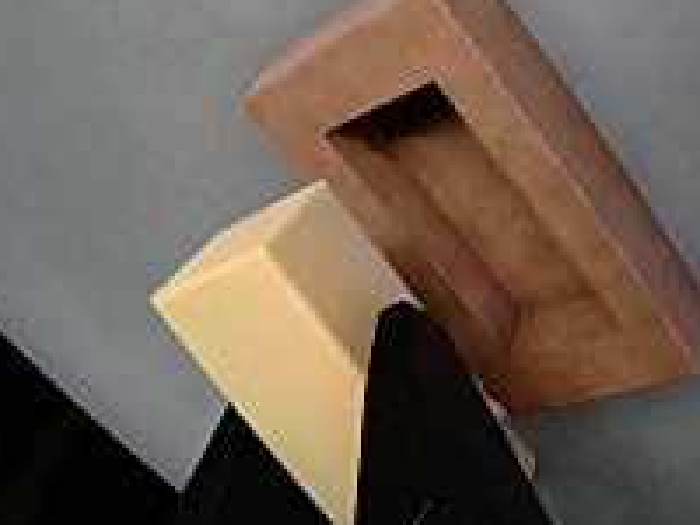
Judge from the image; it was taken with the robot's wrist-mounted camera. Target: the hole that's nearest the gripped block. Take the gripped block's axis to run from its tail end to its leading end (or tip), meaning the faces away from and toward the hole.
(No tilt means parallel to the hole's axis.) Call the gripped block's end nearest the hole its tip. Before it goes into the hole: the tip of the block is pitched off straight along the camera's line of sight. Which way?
Away from the lens
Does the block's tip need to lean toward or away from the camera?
It needs to lean toward the camera.
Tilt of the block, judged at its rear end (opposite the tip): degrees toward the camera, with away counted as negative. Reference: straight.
14°
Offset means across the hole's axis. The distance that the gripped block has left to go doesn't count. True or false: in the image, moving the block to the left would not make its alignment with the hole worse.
False
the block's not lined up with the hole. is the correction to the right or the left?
to the right
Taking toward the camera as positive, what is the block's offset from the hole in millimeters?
-2 mm
